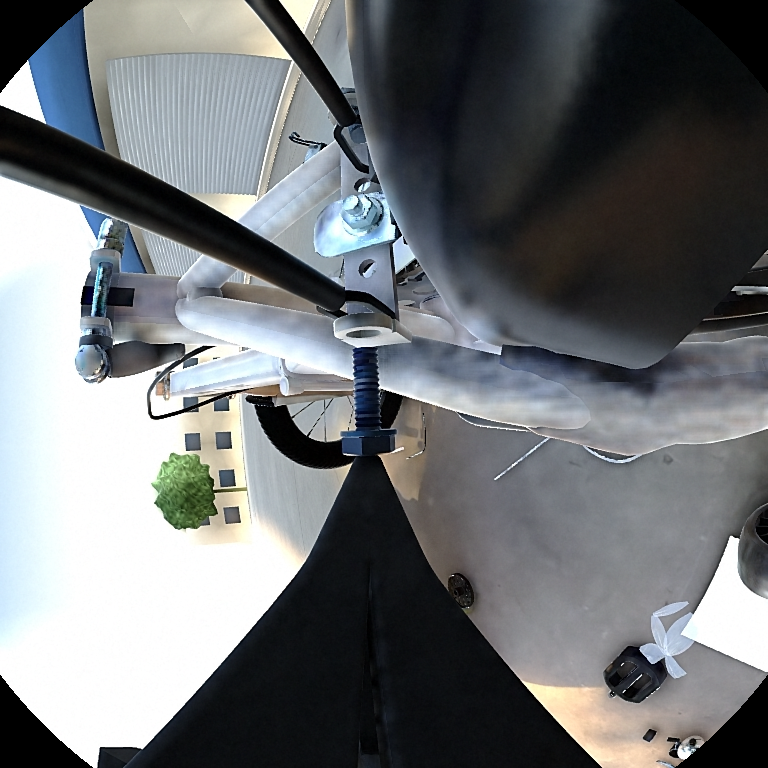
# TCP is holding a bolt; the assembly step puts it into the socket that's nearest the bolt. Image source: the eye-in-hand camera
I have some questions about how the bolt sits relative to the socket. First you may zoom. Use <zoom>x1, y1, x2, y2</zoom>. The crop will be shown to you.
<zoom>260, 250, 480, 470</zoom>
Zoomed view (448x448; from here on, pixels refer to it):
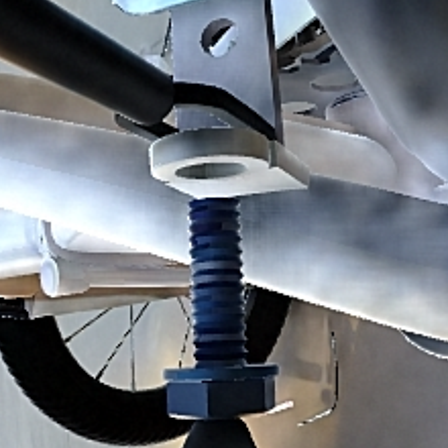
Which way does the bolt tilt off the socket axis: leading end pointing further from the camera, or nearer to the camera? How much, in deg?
further, 1°
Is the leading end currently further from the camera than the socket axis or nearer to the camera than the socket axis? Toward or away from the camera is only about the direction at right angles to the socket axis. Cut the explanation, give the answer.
further
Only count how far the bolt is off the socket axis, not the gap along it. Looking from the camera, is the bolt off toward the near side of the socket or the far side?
Far side
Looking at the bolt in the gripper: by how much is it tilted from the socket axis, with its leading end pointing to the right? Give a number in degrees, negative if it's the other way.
1
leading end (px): [213, 203]
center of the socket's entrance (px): [210, 170]
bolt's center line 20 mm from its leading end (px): [222, 395]
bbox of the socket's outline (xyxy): [175, 161, 246, 179]
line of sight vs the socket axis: 76°
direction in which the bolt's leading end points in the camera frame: [-0.05, -0.99, 0.12]
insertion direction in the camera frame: [-0.06, -0.99, 0.09]
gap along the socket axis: 3 mm
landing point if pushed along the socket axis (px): [212, 178]
